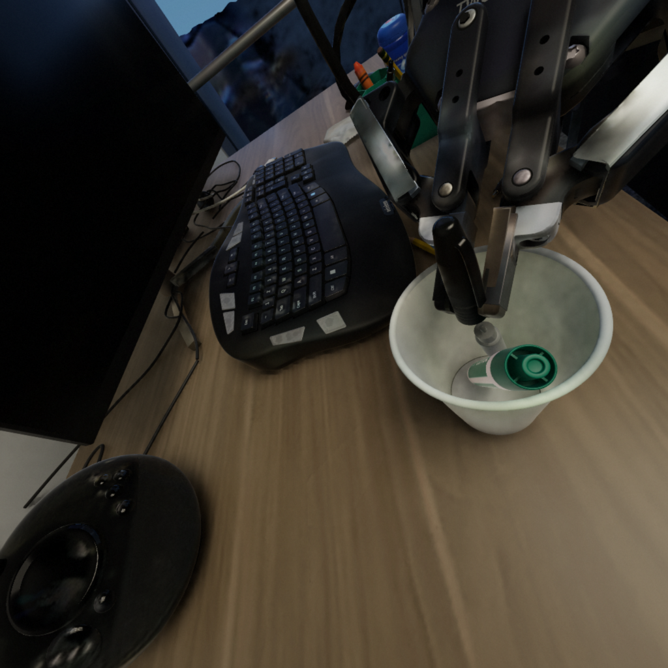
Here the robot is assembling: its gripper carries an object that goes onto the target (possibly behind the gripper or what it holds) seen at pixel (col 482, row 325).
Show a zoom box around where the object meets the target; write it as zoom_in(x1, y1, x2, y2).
zoom_in(400, 240, 530, 370)
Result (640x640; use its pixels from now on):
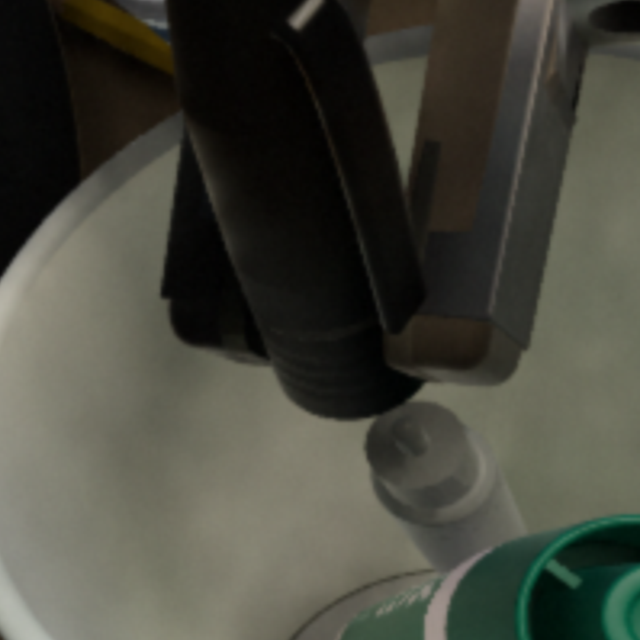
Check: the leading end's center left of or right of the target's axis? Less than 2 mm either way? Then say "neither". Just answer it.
Left
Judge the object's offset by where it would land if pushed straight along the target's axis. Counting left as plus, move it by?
-3 mm
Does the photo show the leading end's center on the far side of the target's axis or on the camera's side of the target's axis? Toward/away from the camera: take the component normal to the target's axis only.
Camera's side
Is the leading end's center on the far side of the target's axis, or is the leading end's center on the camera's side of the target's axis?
Camera's side
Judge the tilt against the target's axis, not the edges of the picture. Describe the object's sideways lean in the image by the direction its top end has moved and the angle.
Left, 3°
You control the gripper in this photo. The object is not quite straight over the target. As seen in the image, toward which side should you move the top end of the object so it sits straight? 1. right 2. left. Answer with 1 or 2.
1
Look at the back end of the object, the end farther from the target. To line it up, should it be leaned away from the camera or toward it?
Away
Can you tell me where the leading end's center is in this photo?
(353, 355)
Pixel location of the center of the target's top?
(405, 423)
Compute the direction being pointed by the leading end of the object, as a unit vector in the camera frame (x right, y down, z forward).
[0.51, 0.43, 0.74]
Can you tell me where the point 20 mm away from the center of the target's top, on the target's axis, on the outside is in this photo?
(388, 298)
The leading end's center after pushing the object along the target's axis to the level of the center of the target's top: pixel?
(374, 473)
